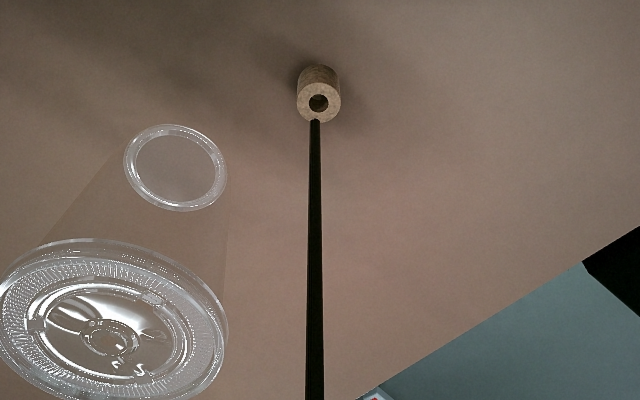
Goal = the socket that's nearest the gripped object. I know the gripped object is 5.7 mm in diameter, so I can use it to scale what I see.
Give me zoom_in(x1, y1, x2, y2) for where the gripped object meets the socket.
zoom_in(270, 60, 370, 160)
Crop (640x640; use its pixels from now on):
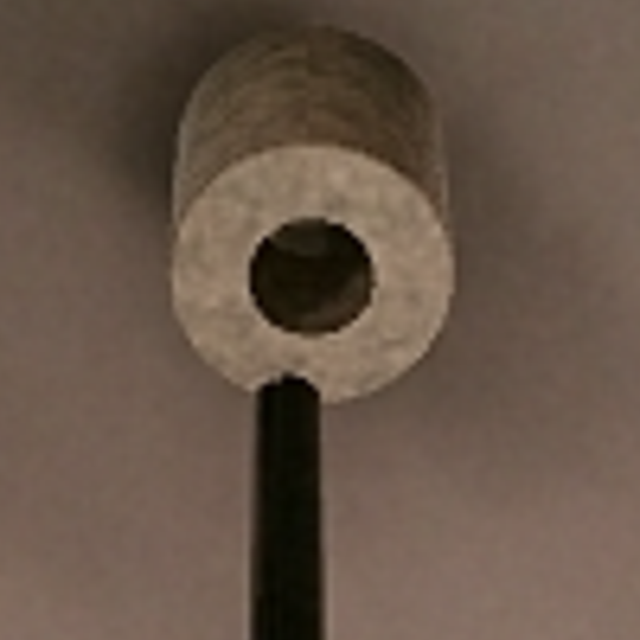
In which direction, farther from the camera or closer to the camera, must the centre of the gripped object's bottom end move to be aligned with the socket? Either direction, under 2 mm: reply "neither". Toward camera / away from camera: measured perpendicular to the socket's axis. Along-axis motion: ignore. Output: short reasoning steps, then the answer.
Leading end at (287, 404), socket at (311, 278)
Gap along the axis ≈ 15.3 mm
Pushed straight in, it lands at (287, 322)
Its miss has a component of 43.6 px farther from the camera
Scale that way ≈ 10.57 px/mm
Offset = 43.6 / 10.57 = 4.1 mm
So: Closer
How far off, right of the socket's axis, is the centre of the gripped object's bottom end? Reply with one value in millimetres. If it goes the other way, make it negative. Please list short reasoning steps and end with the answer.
Leading end at (287, 404), socket at (311, 278)
Gap along the axis ≈ 15.3 mm
Pushed straight in, it lands at (287, 322)
Its miss has a component of 23.6 px left
Scale that way ≈ 11.58 px/mm
Offset = 23.6 / 11.58 = 2.0 mm
So: -2.0
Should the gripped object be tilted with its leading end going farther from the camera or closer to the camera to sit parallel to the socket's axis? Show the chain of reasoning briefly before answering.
If it were straight, the gripped object would be seen about 28° from end-on
It's seen about 30° from end-on
Its back end leans 30 - 28 = 2° farther from the camera, so its leading end points closer to the camera
So: Farther
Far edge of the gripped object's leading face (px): (287, 434)
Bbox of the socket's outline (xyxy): [247, 219, 375, 336]
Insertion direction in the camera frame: [-0.01, -0.58, 0.81]
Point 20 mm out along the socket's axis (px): (312, 385)
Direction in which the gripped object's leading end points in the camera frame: [-0.01, -0.61, 0.79]
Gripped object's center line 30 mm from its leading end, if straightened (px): (286, 588)
